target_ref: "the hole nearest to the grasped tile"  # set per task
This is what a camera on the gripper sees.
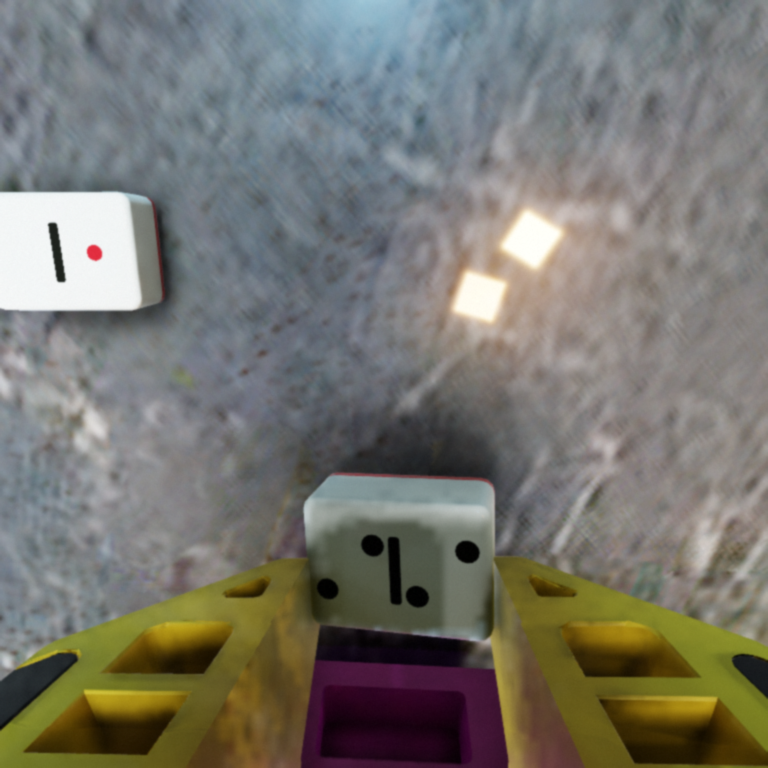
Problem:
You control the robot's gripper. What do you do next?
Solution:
Swing the grasped tile's back end 6.8° to the right and 17.1° toward the viewer, pivoting on its leading end. Twist it 11.6° anticlockwise, as seen from its back end. Move the grasped tile 0.0018 m away from the viewer. Then push it straight in.

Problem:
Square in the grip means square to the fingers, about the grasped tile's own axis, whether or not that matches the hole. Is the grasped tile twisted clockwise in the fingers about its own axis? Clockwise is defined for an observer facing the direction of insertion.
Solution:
Yes
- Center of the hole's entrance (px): (393, 722)
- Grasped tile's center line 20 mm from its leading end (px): (401, 497)
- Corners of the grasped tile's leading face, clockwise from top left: (335, 583), (494, 596), (492, 646), (310, 627)
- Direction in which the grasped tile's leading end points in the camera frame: [0.04, 0.98, 0.17]

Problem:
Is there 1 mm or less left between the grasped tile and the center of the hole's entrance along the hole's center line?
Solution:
No
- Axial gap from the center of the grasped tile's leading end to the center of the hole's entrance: 0.0341 m
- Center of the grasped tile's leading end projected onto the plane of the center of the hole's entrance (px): (394, 731)
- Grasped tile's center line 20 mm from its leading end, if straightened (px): (414, 518)
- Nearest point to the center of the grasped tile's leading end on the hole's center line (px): (404, 602)
